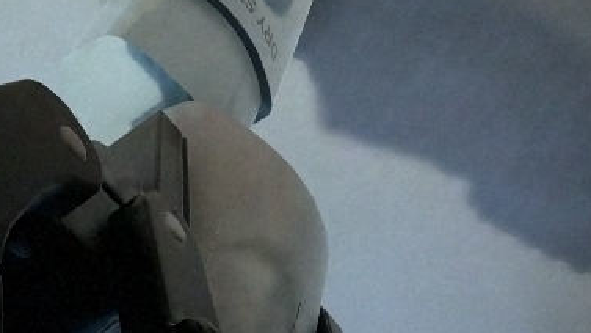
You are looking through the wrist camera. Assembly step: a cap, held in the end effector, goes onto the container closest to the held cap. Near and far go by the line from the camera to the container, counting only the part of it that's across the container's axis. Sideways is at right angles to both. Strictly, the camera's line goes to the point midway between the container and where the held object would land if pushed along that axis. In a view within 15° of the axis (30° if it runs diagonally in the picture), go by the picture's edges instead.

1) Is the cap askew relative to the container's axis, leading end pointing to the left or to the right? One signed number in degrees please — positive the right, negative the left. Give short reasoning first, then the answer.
Leading end at (231, 198)
10 mm back along its center line: (217, 234)
If it were straight, that would be at (217, 234)
The difference has a component of 0.8 px to the right
At about 5.55 px/mm, that's 0.8 / 5.55 = 0.1 mm
Its tail end leans asin(0.1 / 10) = 1° that way, so its leading end points to the left
Answer: -1
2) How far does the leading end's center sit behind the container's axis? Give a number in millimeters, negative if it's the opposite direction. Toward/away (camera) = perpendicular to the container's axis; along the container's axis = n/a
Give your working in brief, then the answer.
Leading end at (231, 198), container at (145, 125)
Gap along the axis ≈ 6.6 mm
Pushed straight on, it lands at (239, 176)
Its miss has a component of 6.0 px away from the viewer
Scale that way ≈ 3.87 px/mm
Offset = 6.0 / 3.87 = 1.6 mm
Answer: 1.6
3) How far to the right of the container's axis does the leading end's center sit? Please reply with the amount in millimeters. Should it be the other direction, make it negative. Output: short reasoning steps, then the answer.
Leading end at (231, 198), container at (145, 125)
Gap along the axis ≈ 6.6 mm
Pushed straight on, it lands at (239, 176)
Its miss has a component of 106.8 px to the right
Scale that way ≈ 5.14 px/mm
Offset = 106.8 / 5.14 = 20.8 mm
Answer: 20.8
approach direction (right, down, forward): [0.23, -0.53, 0.82]
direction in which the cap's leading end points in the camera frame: [0.21, -0.53, 0.82]
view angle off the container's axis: 42 degrees
